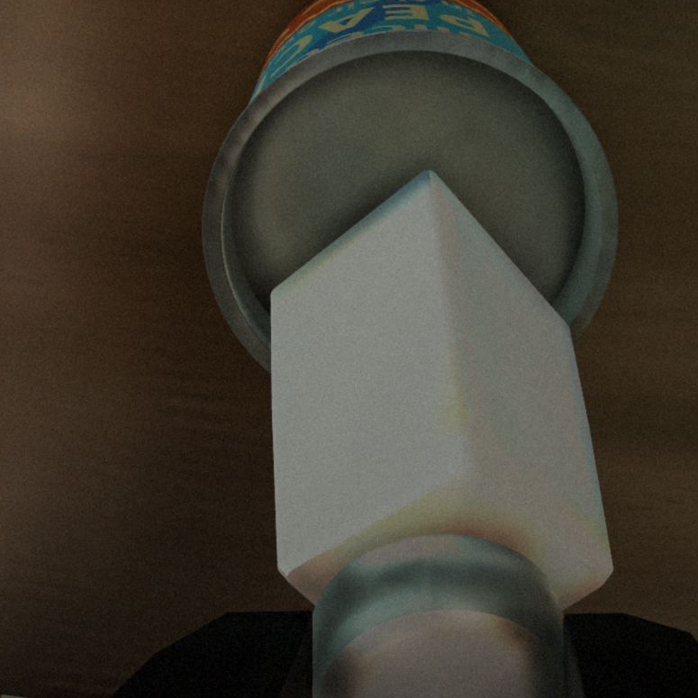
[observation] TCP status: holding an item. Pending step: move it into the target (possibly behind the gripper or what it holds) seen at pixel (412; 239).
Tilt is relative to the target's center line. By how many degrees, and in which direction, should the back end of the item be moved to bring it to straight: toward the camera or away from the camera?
8°, toward the camera
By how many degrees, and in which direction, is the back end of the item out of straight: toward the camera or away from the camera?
8°, away from the camera
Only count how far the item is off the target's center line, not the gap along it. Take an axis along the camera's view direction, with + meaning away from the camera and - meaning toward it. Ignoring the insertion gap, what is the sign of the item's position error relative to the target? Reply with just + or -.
+
